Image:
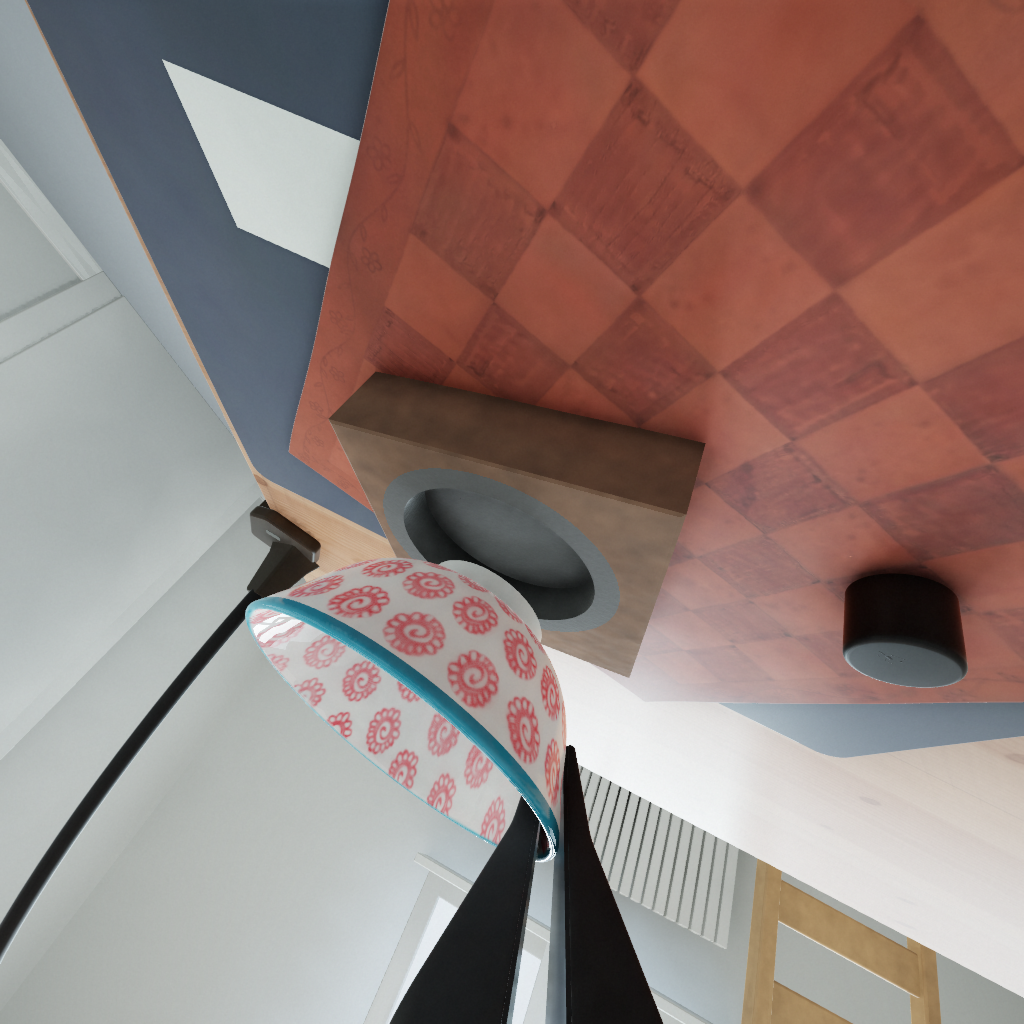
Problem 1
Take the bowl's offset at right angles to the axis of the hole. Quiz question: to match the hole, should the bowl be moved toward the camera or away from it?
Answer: Toward it

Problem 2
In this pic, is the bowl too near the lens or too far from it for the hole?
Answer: Too far

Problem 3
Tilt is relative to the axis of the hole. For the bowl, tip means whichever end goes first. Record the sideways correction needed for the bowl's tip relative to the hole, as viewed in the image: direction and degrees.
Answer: Left, 9°

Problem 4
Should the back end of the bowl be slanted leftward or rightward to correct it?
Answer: It should be slanted rightward.

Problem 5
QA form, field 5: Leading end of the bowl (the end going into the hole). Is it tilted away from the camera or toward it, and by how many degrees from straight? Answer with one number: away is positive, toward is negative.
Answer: 6°

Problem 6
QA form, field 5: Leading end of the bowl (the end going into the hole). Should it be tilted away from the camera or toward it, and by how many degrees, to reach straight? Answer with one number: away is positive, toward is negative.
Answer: -6°

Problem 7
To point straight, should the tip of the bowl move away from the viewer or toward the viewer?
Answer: toward

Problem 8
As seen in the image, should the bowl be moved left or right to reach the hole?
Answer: Left
